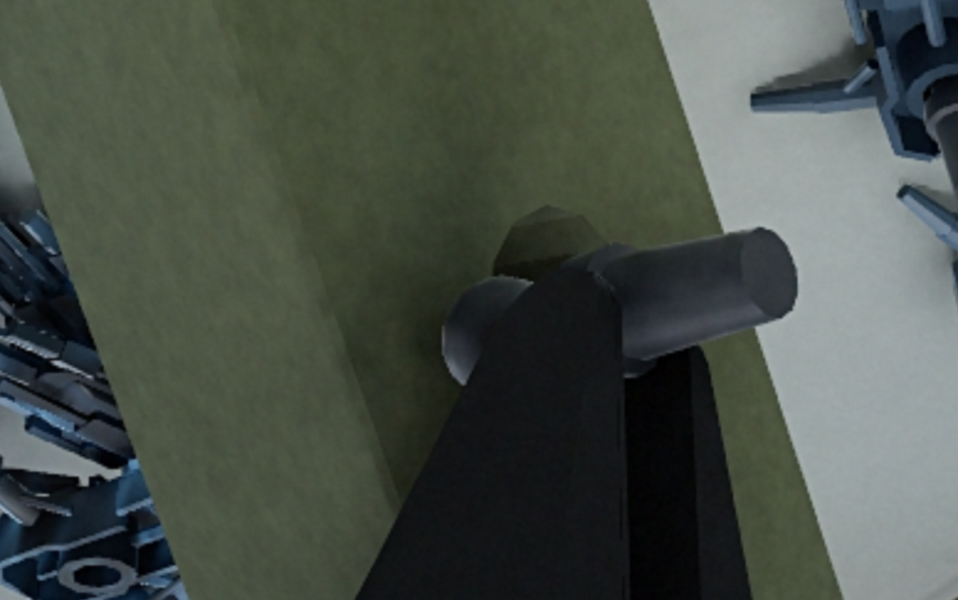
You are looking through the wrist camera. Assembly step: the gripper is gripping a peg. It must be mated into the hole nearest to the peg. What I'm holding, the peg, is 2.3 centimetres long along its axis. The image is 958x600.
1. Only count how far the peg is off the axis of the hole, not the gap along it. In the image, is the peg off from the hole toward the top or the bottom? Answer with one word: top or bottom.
bottom

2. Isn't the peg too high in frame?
No

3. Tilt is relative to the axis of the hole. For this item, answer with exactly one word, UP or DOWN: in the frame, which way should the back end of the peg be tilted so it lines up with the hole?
DOWN

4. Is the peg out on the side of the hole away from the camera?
No
